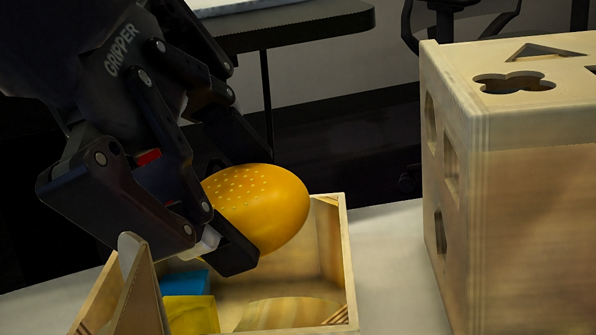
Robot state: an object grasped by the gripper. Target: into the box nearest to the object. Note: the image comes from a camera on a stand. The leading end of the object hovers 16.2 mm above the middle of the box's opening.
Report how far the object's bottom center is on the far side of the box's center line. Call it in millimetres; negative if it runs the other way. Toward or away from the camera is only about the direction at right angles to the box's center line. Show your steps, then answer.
Bottom at (245, 218), box at (225, 257)
Gap along the axis ≈ 16.2 mm
Pushed straight in, it lands at (249, 245)
Its miss has a component of 7.9 px away from the camera
Scale that way ≈ 0.97 px/mm
Offset = 7.9 / 0.97 = 8.1 mm
Answer: 8.1
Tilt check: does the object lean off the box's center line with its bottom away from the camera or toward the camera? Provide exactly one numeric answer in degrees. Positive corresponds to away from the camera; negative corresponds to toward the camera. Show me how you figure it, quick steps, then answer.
Bottom at (245, 218)
20 mm back along its center line: (235, 189)
If it were straight, that would be at (239, 184)
The difference has a component of 2.8 px toward the camera
At about 0.82 px/mm, that's 2.8 / 0.82 = 3.4 mm
Its top leans asin(3.4 / 20) = 10° that way, so its bottom points away from the camera
Answer: 10
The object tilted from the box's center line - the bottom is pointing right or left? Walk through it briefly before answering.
Bottom at (245, 218)
20 mm back along its center line: (235, 189)
If it were straight, that would be at (239, 184)
The difference has a component of 5.3 px left
At about 1.96 px/mm, that's 5.3 / 1.96 = 2.7 mm
Its top leans asin(2.7 / 20) = 8° that way, so its bottom points right
Answer: right
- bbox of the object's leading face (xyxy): [181, 178, 309, 266]
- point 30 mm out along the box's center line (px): (216, 206)
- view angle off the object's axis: 52°
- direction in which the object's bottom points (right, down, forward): [0.20, 0.80, 0.57]
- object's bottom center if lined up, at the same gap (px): (220, 230)
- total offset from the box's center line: 15.8 mm
